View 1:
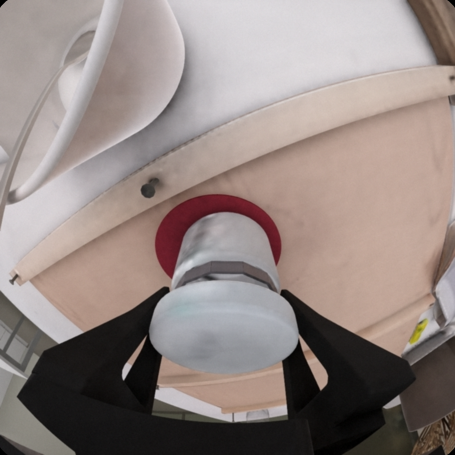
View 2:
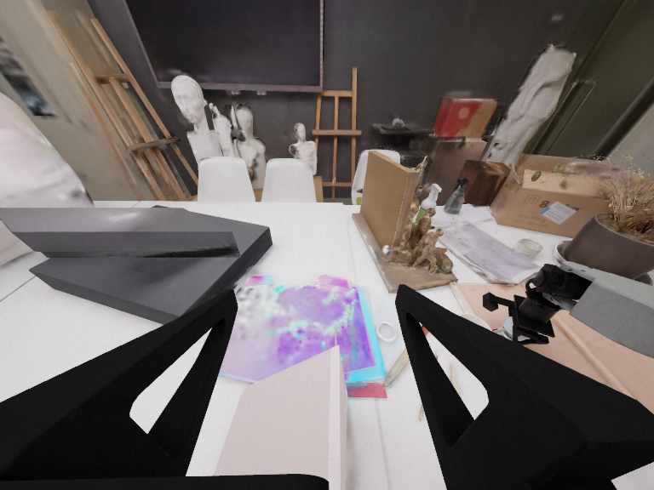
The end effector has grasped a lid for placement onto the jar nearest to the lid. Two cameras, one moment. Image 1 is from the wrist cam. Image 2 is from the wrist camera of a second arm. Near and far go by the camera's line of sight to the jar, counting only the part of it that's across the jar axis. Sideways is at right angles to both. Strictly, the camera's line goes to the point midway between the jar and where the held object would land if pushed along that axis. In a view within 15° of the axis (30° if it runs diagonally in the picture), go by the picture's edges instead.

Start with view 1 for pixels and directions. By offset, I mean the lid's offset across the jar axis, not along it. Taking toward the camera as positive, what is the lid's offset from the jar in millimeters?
8 mm

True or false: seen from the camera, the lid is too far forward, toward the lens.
True
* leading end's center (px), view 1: [224, 328]
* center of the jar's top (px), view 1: [225, 308]
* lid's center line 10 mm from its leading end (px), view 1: [223, 348]
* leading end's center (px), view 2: [515, 328]
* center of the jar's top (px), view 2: [515, 332]
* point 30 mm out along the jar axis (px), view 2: [522, 327]
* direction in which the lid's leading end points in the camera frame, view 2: [-0.01, 0.75, 0.66]
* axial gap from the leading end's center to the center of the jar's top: 17 mm
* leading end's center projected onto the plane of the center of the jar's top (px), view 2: [512, 331]
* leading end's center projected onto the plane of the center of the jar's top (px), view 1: [224, 298]

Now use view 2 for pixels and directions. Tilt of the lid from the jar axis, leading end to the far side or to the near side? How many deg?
far side, 1°
